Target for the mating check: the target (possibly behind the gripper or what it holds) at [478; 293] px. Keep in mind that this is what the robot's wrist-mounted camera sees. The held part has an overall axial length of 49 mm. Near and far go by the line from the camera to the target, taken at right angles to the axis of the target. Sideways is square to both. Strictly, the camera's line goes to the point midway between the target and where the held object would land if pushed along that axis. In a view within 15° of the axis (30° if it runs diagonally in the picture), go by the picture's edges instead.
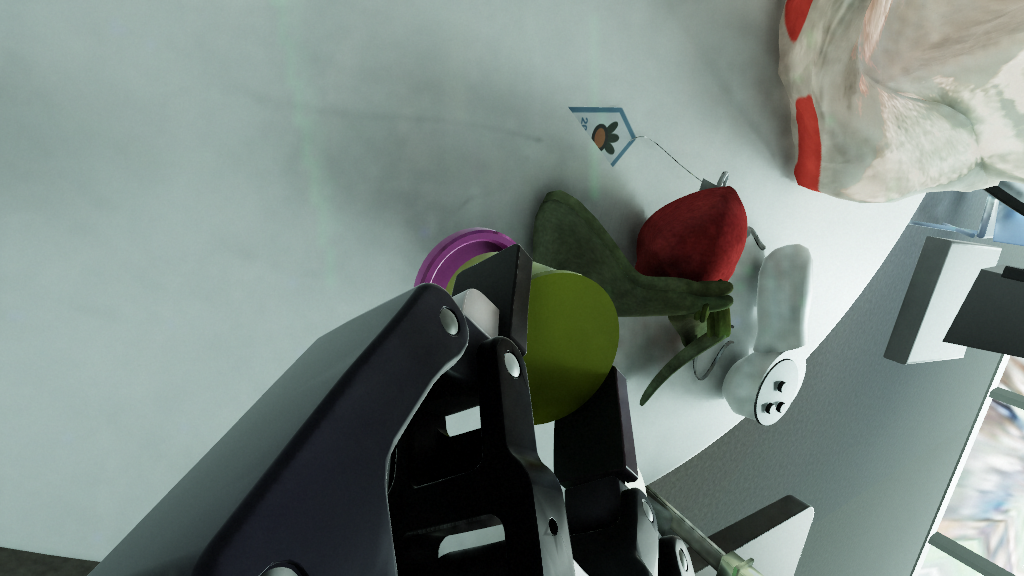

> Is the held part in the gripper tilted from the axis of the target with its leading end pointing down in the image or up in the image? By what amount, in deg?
4° up
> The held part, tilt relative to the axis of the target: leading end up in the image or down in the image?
up
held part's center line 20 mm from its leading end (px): [512, 319]
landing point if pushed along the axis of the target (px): [473, 289]
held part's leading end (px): [489, 300]
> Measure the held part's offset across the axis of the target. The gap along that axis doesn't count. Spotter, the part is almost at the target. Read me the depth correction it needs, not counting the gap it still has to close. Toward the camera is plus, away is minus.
-3.0 mm
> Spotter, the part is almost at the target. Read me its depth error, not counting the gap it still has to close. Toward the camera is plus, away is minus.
+3.0 mm
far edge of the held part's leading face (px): [524, 322]
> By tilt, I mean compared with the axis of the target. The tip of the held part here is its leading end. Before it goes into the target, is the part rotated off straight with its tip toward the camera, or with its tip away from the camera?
It's rotated with its tip away from the camera.
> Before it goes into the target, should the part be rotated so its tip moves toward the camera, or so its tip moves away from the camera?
It should be rotated so its tip moves toward the camera.
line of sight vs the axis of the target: 36°
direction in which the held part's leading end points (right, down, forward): [-0.41, -0.30, 0.86]
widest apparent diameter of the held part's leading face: 101 px
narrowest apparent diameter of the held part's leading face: 87 px
